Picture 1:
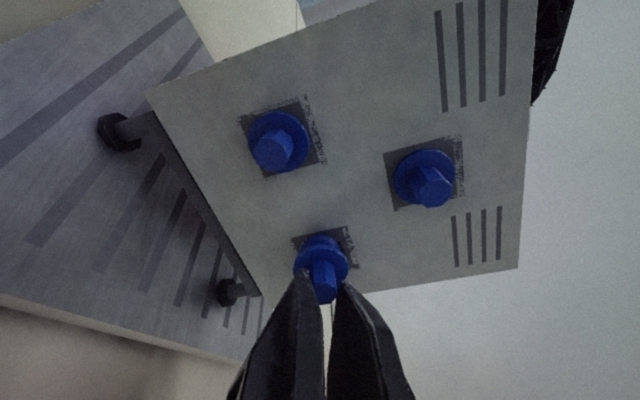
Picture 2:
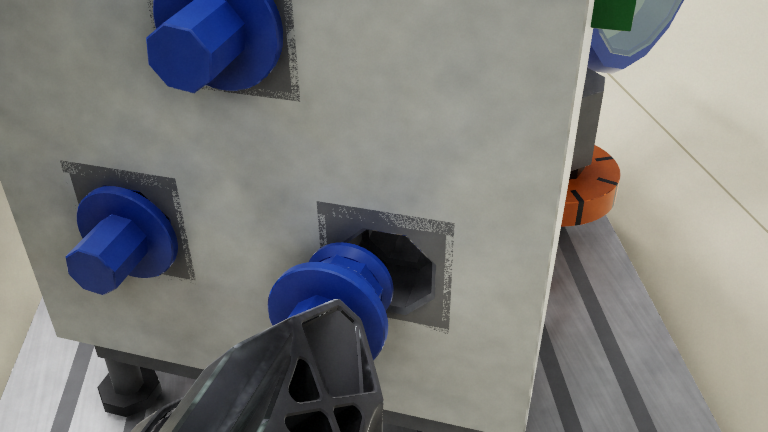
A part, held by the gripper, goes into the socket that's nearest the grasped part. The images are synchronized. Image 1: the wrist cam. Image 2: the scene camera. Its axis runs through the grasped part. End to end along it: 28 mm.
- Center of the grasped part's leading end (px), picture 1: (319, 248)
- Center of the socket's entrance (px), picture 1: (324, 254)
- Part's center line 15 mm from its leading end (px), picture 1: (320, 270)
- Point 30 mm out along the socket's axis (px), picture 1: (320, 306)
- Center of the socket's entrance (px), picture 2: (385, 272)
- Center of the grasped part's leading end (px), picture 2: (353, 276)
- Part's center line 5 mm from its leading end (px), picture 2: (344, 290)
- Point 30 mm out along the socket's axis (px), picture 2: (335, 383)
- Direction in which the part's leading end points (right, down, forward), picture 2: [0.30, -0.47, 0.83]
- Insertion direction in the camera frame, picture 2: [0.28, -0.56, 0.78]
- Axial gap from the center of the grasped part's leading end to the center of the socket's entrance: 2 mm
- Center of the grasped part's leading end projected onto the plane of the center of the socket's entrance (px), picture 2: (357, 268)
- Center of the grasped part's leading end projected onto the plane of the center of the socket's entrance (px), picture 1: (319, 244)
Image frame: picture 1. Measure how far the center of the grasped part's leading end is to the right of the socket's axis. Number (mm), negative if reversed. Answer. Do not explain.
-2
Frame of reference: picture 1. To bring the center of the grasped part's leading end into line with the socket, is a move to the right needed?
Yes
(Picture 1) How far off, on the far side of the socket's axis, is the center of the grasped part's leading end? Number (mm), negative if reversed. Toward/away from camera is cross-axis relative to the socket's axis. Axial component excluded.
-5
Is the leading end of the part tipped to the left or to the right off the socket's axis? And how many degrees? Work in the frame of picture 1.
5° left
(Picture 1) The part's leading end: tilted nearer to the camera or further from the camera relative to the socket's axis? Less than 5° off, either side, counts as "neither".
neither
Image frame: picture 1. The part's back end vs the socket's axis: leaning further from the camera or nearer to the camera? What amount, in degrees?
4° nearer
